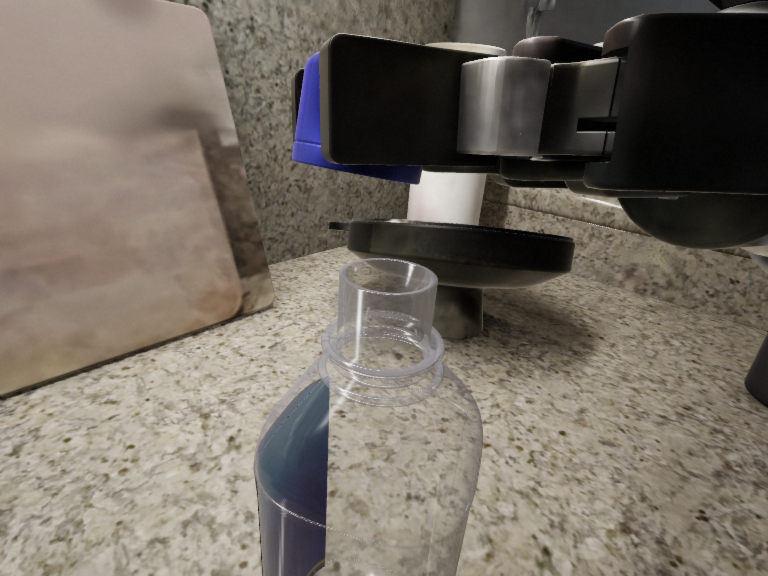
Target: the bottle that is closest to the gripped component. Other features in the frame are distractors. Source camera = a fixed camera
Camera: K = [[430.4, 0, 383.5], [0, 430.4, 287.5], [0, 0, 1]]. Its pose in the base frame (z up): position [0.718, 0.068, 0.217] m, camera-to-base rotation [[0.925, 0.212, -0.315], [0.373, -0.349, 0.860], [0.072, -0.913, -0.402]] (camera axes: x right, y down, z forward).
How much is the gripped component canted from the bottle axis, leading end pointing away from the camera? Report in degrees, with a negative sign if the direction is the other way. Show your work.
If it were straight, the gripped component would be seen about 81° from end-on
It's seen about 89° from end-on
Its rear end leans 89 - 81 = 8° away from the camera, so its leading end points towards the camera
Final answer: -8
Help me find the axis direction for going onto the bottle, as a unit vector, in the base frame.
[0.00, 0.00, -1.00]
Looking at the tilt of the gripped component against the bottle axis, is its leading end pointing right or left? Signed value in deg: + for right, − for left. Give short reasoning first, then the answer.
Leading end at (356, 172)
10 mm back along its center line: (363, 129)
If it were straight, that would be at (358, 128)
The difference has a component of 5.0 px right
At about 4.31 px/mm, that's 5.0 / 4.31 = 1.2 mm
Its rear end leans asin(1.2 / 10) = 7° that way, so its leading end points left
Final answer: -7
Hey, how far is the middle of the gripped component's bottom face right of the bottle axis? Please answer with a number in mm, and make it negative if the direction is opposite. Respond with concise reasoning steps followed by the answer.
Leading end at (356, 172), bottle at (388, 275)
Gap along the axis ≈ 24.3 mm
Pushed straight on, it lands at (352, 267)
Its miss has a component of 37.0 px left
Scale that way ≈ 3.86 px/mm
Offset = 37.0 / 3.86 = 9.6 mm
Final answer: -9.6
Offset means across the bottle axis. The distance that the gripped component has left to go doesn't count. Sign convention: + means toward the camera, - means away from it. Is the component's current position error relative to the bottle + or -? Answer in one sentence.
The error is -.
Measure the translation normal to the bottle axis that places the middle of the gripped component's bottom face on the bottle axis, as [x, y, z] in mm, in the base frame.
[10.4, -0.1, 0.0]
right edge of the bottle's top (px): (438, 278)
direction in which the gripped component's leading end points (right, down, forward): [-0.18, 0.95, 0.26]
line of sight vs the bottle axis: 68 degrees
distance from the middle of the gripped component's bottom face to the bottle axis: 10.4 mm
